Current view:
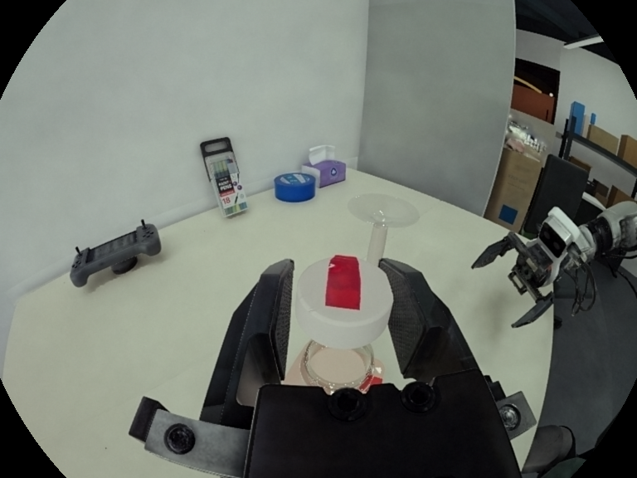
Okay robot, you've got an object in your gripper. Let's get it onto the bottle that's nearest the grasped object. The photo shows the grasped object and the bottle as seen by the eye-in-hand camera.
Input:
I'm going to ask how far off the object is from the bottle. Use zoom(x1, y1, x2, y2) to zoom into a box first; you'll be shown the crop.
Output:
zoom(250, 260, 430, 440)
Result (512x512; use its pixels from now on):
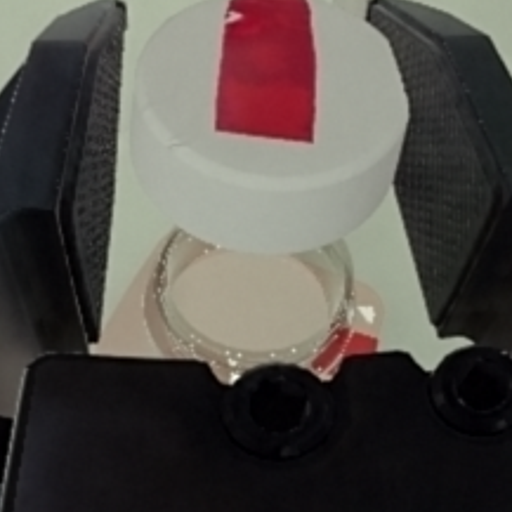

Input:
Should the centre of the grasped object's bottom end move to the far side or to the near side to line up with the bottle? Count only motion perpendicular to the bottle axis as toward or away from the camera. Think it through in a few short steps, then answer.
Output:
Bottom at (265, 140), bottle at (257, 268)
Gap along the axis ≈ 30.1 mm
Pushed straight on, it lands at (249, 243)
Its miss has a component of 23.2 px to the far side
Scale that way ≈ 4.66 px/mm
Offset = 23.2 / 4.66 = 5.0 mm
=> near side

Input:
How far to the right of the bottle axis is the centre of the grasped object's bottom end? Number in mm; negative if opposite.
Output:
-2.3

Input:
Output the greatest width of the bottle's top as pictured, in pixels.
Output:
199 px

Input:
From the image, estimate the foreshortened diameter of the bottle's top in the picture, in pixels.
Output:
166 px

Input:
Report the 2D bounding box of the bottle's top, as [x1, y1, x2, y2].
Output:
[156, 189, 355, 357]

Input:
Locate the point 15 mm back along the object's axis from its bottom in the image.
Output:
(275, 69)

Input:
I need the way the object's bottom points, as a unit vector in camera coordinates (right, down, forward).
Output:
[-0.02, 0.83, 0.56]
